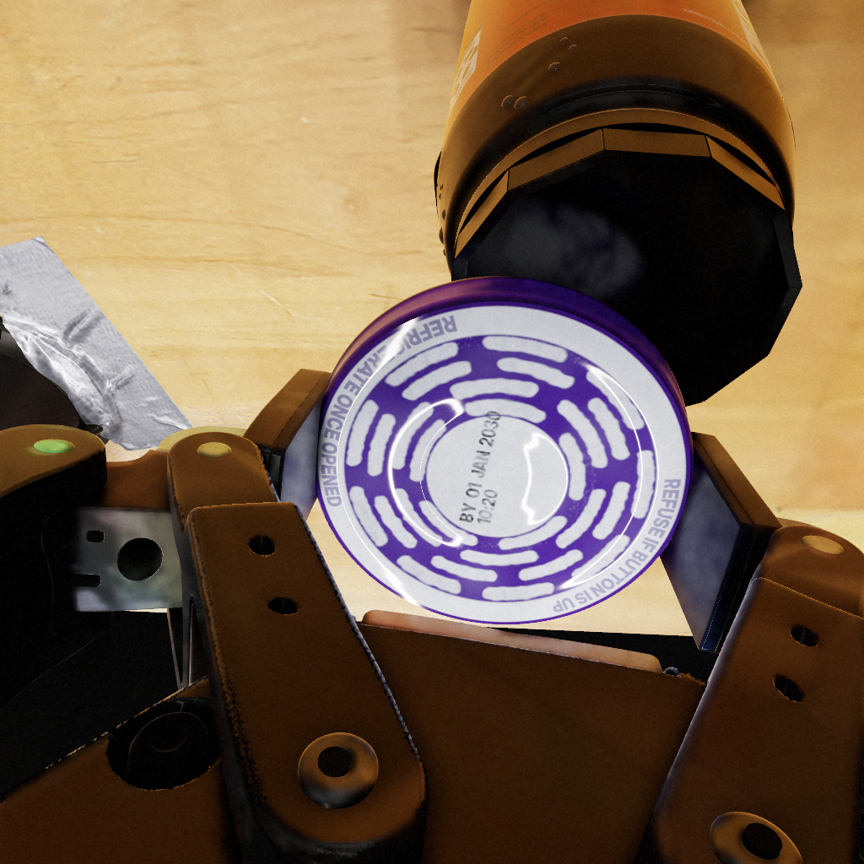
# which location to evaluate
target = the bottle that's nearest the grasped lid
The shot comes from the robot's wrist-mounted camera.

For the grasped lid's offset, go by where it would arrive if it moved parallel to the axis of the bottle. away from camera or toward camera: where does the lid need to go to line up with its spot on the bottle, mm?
toward camera, 17.6 mm
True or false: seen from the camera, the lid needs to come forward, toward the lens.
True
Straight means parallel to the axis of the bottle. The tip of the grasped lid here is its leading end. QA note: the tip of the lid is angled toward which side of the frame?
Left
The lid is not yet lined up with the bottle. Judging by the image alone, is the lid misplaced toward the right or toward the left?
Toward the left
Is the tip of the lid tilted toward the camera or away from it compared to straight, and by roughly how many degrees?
Away from the camera, 21°
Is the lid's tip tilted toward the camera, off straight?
No.
